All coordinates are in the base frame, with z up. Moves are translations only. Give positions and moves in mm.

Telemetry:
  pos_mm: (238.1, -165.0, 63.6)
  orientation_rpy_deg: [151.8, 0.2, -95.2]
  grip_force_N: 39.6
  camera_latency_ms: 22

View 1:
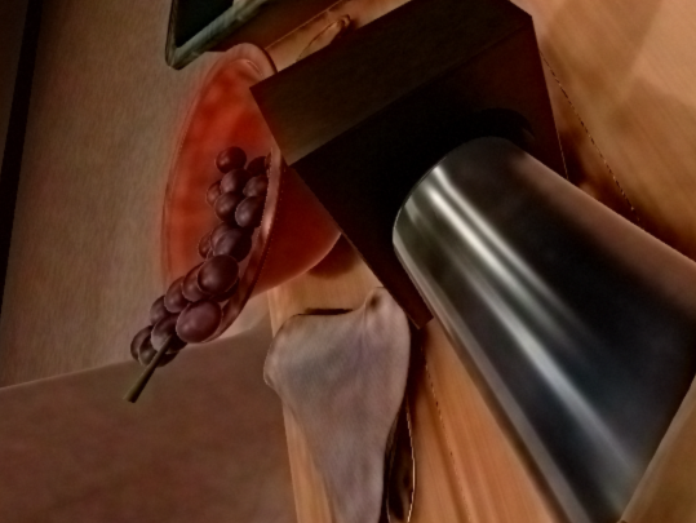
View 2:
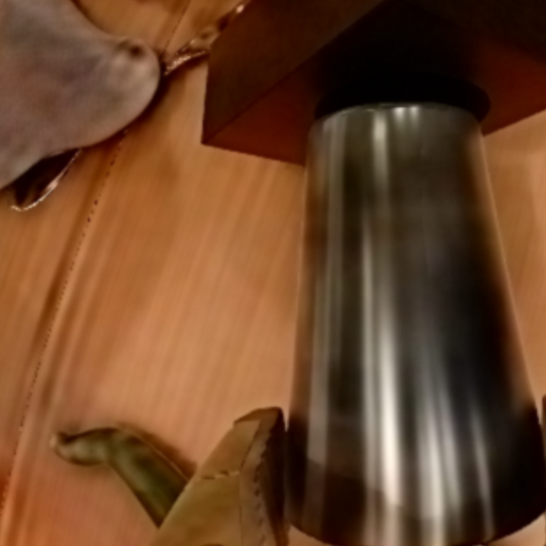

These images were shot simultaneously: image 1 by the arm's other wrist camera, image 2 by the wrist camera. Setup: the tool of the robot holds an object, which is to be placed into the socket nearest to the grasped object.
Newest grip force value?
39.6 N
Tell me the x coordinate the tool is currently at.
238.1
